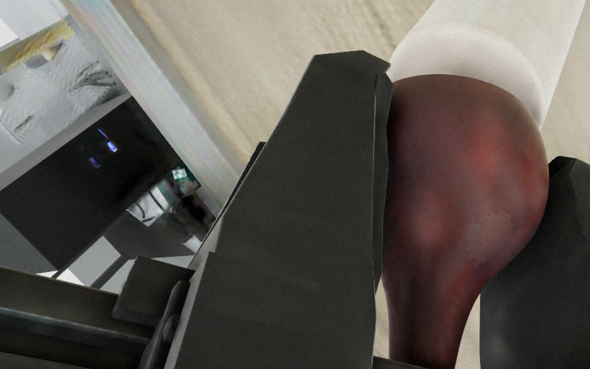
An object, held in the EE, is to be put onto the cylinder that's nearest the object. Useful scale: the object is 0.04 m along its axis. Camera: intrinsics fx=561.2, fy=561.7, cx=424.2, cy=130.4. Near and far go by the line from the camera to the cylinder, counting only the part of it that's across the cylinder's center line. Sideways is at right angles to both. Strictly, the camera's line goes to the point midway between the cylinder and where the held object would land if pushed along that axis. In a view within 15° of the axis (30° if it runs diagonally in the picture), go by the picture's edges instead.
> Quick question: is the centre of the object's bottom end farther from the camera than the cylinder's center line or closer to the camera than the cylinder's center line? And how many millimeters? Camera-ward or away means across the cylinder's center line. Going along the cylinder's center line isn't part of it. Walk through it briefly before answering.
Leading end at (449, 126), cylinder at (460, 103)
Gap along the axis ≈ 7.3 mm
Pushed straight on, it lands at (462, 102)
Its miss has a component of 1.5 px closer to the camera
Scale that way ≈ 4.51 px/mm
Offset = 1.5 / 4.51 = 0.3 mm
=> 0.3 mm closer

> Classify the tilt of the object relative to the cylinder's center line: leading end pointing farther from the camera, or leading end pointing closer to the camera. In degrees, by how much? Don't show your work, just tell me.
14° closer

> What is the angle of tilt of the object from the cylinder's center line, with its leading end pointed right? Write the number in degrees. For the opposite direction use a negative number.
-19

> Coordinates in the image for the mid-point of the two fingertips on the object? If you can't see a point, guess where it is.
(445, 145)

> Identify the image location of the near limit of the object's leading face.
(485, 78)

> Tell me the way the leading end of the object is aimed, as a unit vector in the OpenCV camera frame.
[0.12, -0.84, 0.53]

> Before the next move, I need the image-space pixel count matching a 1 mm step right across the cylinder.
5.7

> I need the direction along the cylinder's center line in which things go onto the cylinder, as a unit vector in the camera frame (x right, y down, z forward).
[0.35, -0.58, 0.74]

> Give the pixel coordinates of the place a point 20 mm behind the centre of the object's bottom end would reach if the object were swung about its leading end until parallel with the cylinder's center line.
(402, 208)

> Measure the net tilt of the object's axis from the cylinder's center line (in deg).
24
